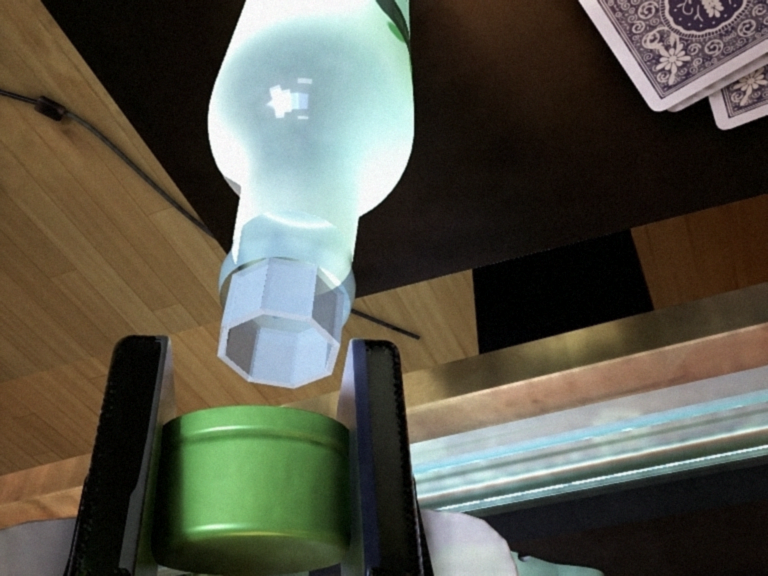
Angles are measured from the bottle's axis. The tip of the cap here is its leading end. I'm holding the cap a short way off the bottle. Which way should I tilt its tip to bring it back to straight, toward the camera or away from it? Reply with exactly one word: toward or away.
away
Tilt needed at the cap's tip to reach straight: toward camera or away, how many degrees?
Away, 12.9°
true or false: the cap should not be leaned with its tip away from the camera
false
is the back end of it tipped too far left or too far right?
right
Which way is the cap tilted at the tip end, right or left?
Left
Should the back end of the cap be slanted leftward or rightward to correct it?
It should be slanted leftward.
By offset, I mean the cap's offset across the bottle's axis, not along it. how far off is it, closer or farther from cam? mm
closer, 12.7 mm
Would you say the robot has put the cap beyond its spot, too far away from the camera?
No
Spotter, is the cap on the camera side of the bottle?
Yes
